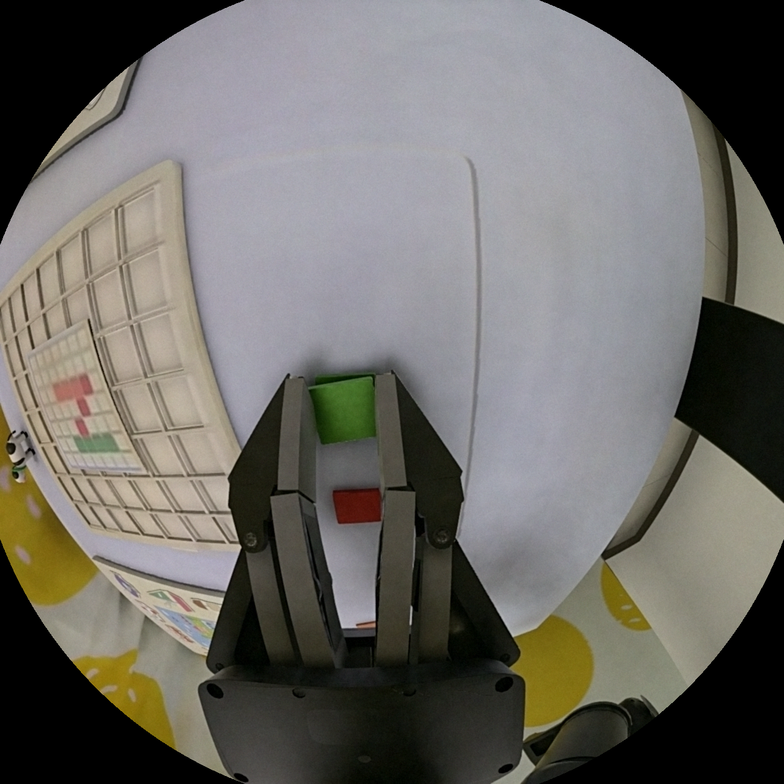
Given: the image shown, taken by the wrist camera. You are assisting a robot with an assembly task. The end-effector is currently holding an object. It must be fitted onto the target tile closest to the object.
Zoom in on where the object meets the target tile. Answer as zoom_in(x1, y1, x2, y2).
zoom_in(270, 320, 410, 460)
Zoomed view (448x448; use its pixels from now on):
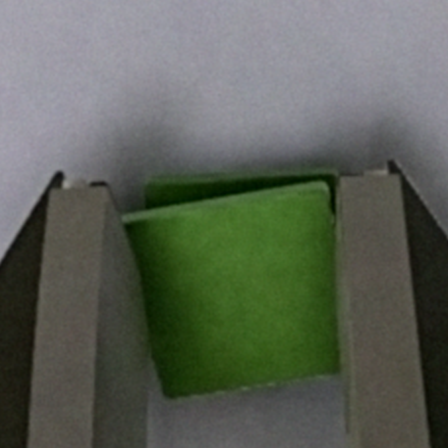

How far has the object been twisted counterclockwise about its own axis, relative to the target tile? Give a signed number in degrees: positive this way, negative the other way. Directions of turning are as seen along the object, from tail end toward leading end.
8

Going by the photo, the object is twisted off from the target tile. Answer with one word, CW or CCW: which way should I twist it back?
CW

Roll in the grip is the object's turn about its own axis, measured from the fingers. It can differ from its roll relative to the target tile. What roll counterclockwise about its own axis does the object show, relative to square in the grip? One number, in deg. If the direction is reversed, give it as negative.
8

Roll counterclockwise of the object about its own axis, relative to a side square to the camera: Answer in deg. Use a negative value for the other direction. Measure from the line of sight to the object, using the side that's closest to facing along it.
16

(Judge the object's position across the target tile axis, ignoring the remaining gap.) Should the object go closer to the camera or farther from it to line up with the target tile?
Farther

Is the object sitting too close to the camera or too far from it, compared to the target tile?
Too close
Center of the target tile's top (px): (246, 267)
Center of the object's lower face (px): (241, 290)
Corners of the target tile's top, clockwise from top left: (142, 182), (339, 173), (344, 344), (162, 353)
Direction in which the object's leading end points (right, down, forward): [-0.11, -0.43, 0.90]

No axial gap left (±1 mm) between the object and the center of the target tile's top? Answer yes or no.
No
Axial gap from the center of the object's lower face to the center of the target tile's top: 11 mm
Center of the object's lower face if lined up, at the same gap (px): (244, 305)
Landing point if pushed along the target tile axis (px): (243, 253)
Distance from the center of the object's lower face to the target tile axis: 2 mm
